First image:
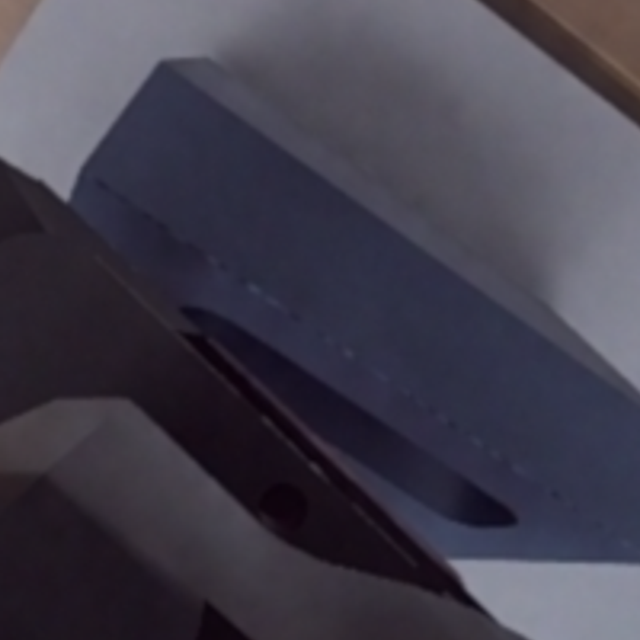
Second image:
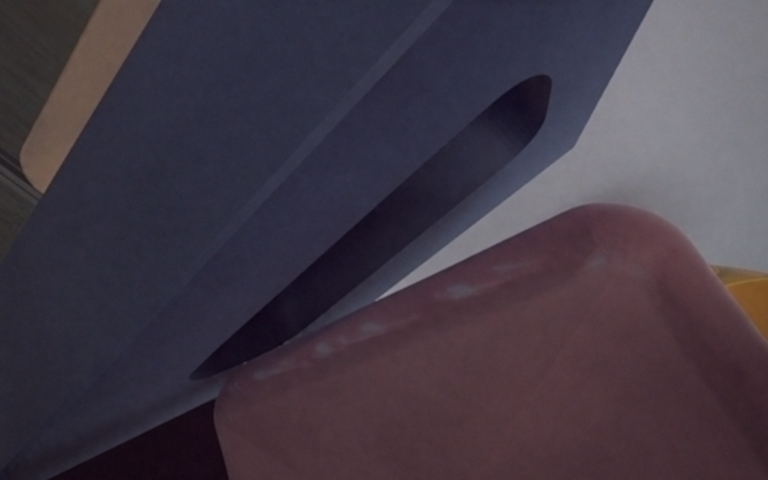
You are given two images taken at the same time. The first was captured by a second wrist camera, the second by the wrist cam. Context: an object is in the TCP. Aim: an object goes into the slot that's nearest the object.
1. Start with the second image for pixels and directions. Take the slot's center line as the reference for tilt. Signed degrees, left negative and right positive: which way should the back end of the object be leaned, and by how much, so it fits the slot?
+12°
